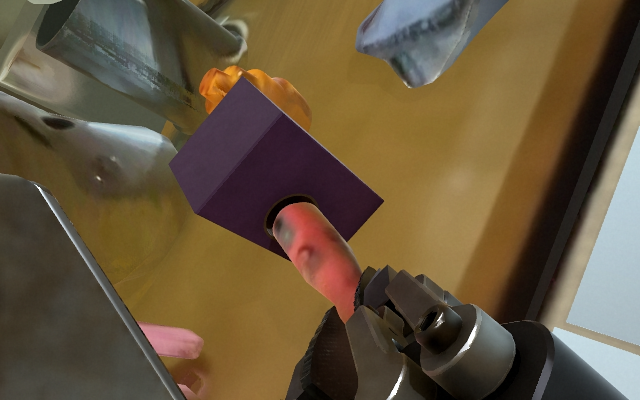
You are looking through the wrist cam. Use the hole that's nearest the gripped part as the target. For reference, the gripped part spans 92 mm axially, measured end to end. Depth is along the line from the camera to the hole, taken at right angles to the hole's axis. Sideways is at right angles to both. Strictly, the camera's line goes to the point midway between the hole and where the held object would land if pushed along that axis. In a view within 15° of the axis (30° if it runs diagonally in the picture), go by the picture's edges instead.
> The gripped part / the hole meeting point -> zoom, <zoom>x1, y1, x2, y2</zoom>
<zoom>210, 150, 400, 340</zoom>
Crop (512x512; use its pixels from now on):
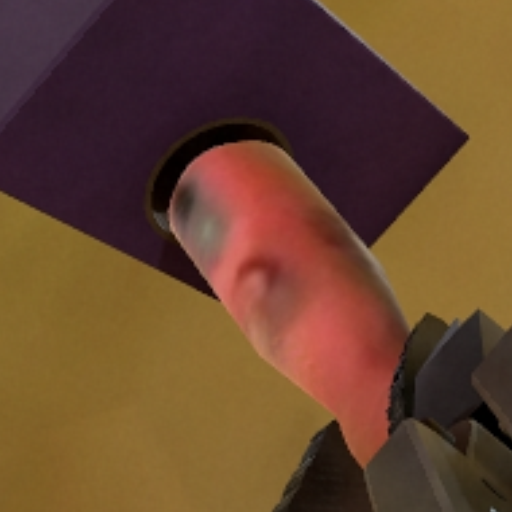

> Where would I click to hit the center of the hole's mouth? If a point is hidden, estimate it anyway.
(222, 183)

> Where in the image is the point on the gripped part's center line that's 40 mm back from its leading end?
(346, 346)

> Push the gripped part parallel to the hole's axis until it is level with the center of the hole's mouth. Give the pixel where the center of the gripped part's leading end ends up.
(213, 170)

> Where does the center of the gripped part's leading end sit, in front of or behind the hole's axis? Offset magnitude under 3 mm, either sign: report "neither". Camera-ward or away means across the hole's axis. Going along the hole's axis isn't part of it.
in front

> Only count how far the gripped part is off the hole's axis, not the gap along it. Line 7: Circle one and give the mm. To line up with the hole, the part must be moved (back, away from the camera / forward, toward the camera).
Back, away from the camera, 3.7 mm

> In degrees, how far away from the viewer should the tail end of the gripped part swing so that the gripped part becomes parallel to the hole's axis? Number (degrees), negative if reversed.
0

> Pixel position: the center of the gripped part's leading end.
(221, 181)

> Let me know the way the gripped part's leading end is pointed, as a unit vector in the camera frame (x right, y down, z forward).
[-0.48, -0.55, 0.69]

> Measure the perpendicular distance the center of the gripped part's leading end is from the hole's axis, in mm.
3.8 mm
